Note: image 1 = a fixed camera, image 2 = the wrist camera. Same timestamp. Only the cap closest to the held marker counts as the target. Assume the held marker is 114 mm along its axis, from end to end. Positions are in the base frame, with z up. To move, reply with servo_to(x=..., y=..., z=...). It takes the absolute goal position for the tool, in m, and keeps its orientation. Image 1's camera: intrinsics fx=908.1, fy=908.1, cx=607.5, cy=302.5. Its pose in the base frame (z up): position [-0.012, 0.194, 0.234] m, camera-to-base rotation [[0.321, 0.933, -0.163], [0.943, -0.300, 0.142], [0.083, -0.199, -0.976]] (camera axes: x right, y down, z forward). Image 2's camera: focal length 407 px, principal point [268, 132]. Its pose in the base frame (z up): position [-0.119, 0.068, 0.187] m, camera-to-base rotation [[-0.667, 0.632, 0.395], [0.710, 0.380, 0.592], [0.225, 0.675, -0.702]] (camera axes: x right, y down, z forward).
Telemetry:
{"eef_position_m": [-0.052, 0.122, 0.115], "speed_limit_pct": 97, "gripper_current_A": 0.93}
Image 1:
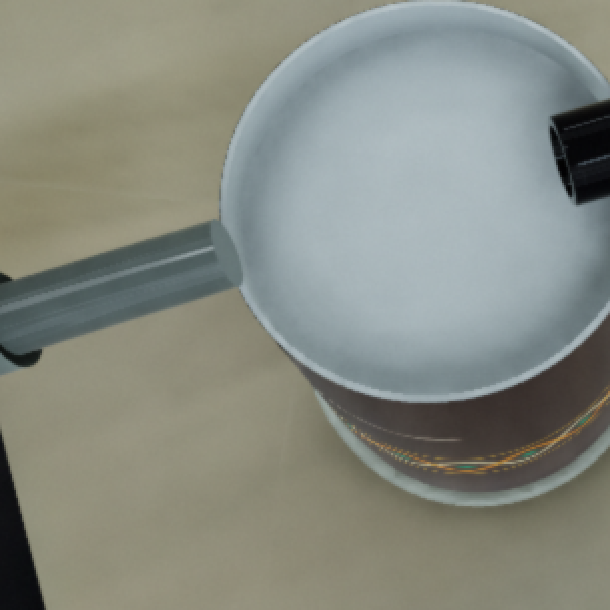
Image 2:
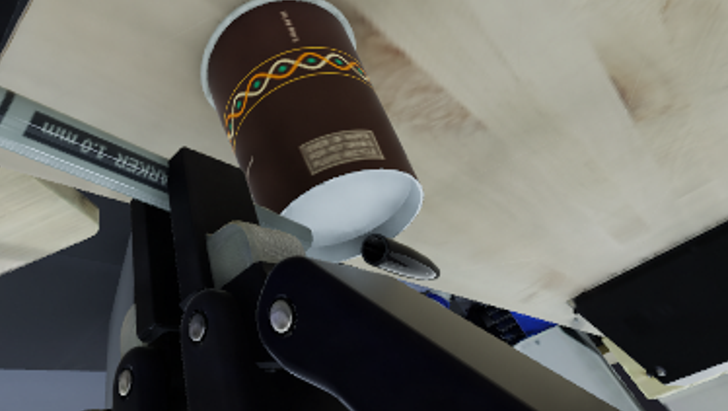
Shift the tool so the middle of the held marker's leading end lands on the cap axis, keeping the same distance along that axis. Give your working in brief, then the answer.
Now at [-0.052, 0.122, 0.115]
Move by [-0.001, 0.000, -0.007]
x: -0.052 - 0.001 = -0.053
y: 0.122 + 0.000 = 0.122
z: 0.115 - 0.007 = 0.108
Final answer: servo_to(x=-0.053, y=0.122, z=0.108)
